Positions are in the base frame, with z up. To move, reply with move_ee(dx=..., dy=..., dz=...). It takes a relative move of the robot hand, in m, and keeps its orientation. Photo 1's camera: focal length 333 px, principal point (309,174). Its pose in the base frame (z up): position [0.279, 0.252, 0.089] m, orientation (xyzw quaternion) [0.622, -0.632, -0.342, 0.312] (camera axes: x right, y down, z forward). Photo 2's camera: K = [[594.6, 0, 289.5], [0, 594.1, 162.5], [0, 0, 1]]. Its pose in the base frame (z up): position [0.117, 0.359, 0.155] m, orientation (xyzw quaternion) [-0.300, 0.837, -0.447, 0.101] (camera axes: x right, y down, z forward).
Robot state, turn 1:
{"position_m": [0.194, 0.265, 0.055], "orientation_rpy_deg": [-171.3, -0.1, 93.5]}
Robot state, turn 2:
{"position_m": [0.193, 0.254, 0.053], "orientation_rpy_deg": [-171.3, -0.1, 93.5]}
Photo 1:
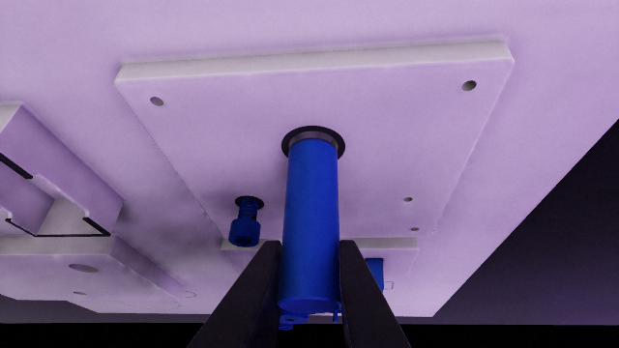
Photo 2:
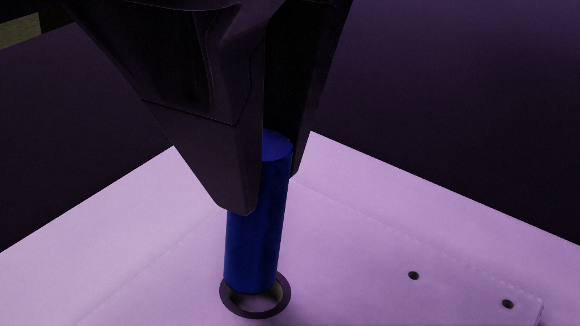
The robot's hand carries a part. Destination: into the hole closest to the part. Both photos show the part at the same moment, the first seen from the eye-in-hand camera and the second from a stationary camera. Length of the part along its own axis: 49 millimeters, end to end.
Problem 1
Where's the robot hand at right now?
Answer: [0.193, 0.254, 0.053]
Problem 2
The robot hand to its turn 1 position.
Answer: move_ee(dx=0.001, dy=0.011, dz=0.002)
